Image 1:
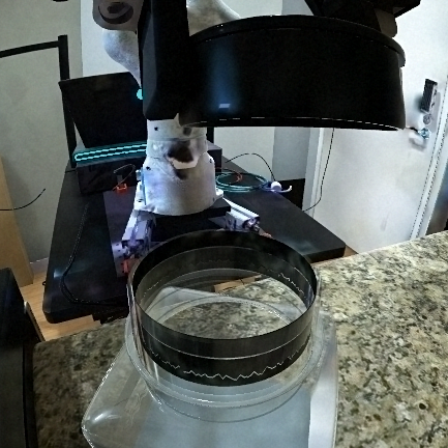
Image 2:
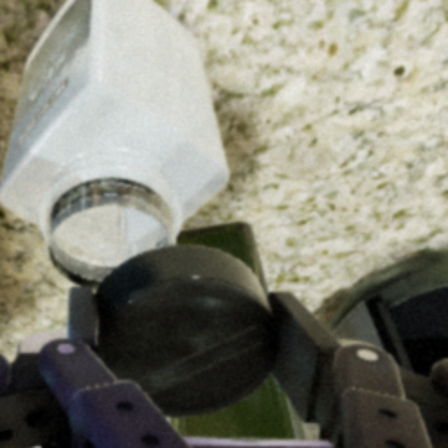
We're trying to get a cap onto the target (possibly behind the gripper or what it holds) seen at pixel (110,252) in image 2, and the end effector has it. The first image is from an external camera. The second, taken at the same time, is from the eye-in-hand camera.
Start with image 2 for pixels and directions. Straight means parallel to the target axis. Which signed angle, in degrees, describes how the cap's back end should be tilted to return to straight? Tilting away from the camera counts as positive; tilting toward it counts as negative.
+11°
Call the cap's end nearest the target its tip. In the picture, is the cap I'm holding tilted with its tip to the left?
Yes
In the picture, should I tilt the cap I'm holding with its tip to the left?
No
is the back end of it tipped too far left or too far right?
right
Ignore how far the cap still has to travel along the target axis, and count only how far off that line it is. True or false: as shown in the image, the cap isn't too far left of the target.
True
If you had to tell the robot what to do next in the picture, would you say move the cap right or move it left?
I'd say move it left.
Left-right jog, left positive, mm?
21 mm
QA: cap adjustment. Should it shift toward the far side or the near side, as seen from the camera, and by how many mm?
Far side, 5 mm
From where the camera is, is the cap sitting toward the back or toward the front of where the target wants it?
front
